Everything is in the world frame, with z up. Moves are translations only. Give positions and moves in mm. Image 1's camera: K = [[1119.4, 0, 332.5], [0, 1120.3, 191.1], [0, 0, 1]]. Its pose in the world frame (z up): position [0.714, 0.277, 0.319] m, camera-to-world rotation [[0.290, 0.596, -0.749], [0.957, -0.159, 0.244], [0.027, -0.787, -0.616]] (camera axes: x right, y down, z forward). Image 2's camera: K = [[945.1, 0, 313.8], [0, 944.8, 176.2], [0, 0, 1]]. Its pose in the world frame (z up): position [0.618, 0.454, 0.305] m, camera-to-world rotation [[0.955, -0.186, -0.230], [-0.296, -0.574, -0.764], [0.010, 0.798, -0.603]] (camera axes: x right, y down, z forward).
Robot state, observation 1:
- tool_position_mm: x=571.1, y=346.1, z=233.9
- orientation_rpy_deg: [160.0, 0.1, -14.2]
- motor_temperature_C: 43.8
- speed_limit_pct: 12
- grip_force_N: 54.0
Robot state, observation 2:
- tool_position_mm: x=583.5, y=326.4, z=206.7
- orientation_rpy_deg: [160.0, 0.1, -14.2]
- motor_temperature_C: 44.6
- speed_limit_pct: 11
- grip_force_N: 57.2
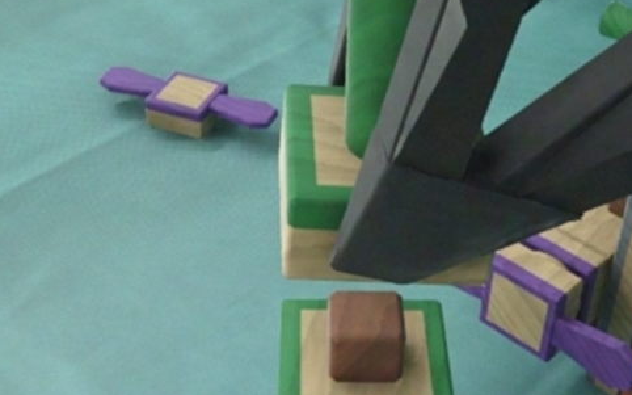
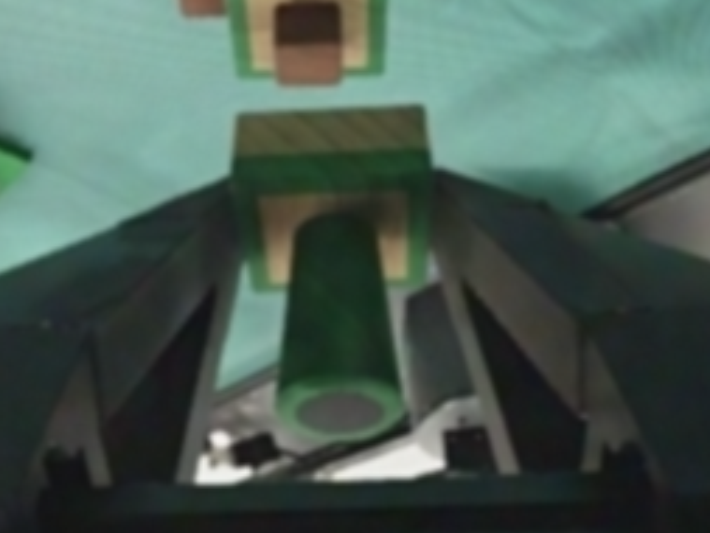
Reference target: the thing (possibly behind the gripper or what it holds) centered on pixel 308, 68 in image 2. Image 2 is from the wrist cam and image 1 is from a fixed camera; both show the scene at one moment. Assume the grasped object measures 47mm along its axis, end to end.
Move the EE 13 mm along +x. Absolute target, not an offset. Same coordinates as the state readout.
x=596.5, y=326.4, z=206.7
